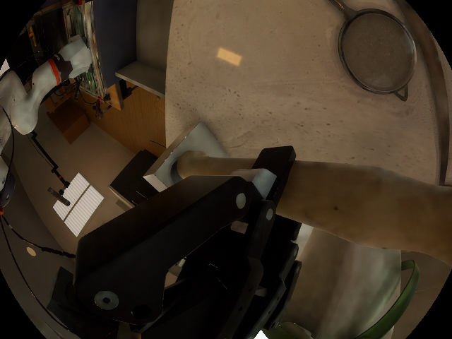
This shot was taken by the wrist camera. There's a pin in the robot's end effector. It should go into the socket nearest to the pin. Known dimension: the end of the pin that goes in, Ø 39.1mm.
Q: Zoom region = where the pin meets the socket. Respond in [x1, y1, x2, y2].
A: [130, 110, 250, 230]
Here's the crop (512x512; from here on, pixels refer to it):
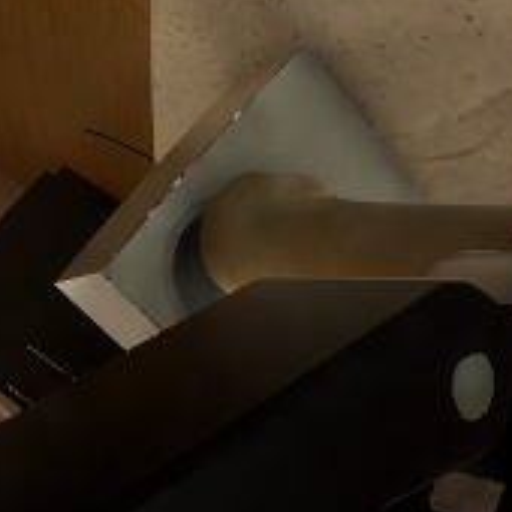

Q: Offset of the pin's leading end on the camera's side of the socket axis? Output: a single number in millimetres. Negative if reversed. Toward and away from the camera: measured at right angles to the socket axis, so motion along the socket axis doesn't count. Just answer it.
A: -7.7

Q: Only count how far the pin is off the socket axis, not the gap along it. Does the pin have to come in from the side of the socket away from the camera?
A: Yes

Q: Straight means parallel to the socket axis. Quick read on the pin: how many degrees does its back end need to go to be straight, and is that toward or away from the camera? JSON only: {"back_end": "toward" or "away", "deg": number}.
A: {"back_end": "away", "deg": 10}

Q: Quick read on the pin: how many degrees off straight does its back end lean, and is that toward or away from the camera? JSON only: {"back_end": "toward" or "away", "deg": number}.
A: {"back_end": "toward", "deg": 10}

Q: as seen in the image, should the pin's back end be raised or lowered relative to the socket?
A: it should be raised.

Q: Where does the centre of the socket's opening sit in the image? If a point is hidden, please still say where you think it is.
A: [232, 271]

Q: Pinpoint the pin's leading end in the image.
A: [257, 235]

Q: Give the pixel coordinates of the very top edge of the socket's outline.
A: [219, 206]

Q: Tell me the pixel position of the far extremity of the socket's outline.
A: [285, 260]

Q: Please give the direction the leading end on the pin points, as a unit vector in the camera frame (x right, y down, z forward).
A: [-0.59, -0.12, 0.80]

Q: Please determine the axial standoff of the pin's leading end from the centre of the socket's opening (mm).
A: 5.8

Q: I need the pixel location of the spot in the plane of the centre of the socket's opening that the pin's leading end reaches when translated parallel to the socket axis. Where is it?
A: [247, 237]

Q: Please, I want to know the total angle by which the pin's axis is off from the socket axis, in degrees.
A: 15
